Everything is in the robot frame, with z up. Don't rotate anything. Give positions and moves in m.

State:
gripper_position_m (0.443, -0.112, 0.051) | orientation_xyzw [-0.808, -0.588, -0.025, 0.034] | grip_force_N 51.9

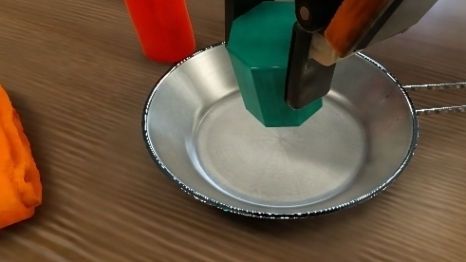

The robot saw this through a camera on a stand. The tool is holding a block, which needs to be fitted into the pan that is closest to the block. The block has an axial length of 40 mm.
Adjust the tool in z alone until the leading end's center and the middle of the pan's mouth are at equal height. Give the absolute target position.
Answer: (0.443, -0.112, 0.042)

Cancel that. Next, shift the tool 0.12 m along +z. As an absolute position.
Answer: (0.443, -0.112, 0.171)

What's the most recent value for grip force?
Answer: 51.9 N
